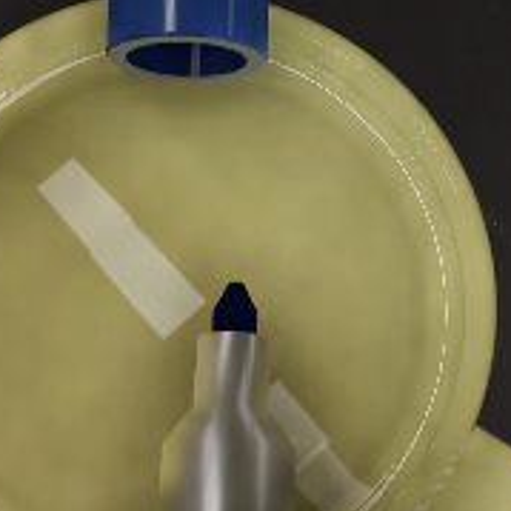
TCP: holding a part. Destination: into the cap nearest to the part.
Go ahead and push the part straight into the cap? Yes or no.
No. Swing the part's back end 18° away from the camera, pivoting on its leading end. Move the part 6.1 mm left. Then slide it straight in.
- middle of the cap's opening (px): (186, 60)
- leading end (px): (236, 281)
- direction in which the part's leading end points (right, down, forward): [0.06, -0.89, 0.45]
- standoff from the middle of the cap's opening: 23.4 mm
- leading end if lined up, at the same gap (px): (177, 279)
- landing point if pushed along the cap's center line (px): (242, 62)
